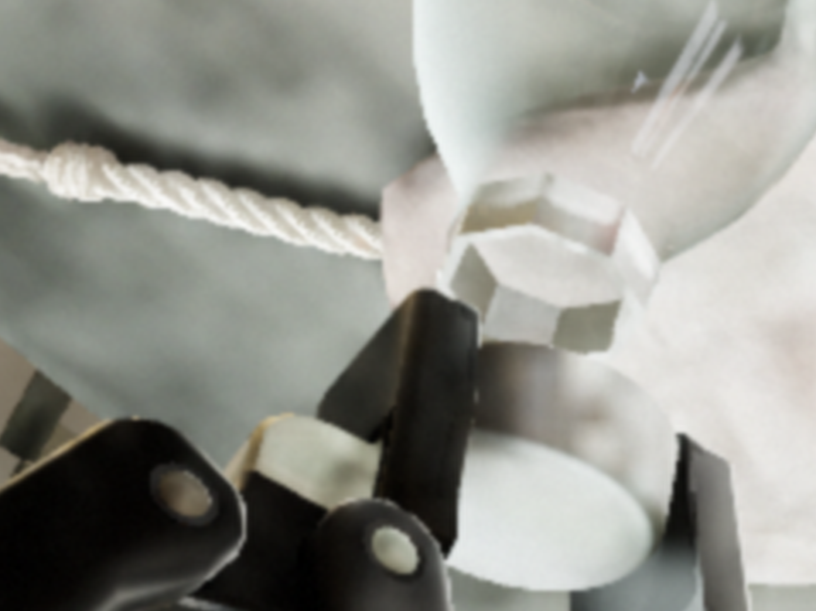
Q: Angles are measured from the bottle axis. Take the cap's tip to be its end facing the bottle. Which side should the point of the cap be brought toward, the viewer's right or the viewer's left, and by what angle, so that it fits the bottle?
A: The viewer's right, 4°
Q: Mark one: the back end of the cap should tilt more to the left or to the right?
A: left
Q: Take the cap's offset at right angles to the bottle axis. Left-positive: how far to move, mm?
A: 5 mm
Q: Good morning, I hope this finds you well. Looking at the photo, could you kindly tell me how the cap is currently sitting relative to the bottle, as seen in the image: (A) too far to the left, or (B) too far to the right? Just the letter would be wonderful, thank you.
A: B
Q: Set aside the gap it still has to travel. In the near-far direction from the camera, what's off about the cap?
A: It's too near the camera.
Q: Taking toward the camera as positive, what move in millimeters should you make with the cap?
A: -2 mm
